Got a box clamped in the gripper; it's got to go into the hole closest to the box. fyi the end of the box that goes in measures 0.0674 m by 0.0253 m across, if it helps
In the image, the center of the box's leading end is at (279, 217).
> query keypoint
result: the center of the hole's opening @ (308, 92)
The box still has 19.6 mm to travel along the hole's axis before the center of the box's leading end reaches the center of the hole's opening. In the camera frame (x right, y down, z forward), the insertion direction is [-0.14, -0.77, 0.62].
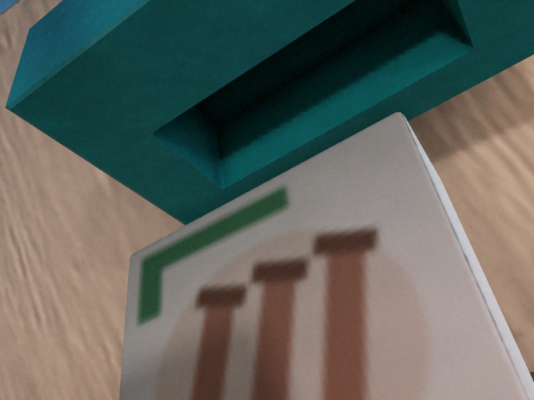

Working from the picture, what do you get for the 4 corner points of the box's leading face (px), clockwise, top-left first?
(127, 254), (399, 107), (441, 177), (198, 291)

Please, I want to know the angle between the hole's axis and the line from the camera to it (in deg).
40 deg

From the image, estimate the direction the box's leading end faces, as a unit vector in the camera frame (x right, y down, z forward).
[-0.14, -0.77, 0.62]

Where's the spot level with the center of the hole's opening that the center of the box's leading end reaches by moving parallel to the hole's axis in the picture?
(268, 154)

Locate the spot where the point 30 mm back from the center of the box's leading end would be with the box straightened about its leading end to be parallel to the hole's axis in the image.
(304, 345)

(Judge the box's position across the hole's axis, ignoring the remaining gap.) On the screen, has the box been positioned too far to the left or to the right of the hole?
It has been positioned too far to the left.

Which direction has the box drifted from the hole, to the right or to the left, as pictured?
It has drifted to the left.

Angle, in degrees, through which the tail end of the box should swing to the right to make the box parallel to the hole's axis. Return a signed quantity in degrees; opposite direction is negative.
0

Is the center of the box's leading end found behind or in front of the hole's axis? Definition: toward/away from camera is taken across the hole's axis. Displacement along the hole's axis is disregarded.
Behind

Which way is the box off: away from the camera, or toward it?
away

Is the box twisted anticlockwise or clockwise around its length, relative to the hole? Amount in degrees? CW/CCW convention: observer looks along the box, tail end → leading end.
0 deg

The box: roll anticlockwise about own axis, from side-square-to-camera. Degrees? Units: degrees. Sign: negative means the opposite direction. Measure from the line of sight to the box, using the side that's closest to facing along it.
26

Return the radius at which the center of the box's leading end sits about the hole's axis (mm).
20.3 mm
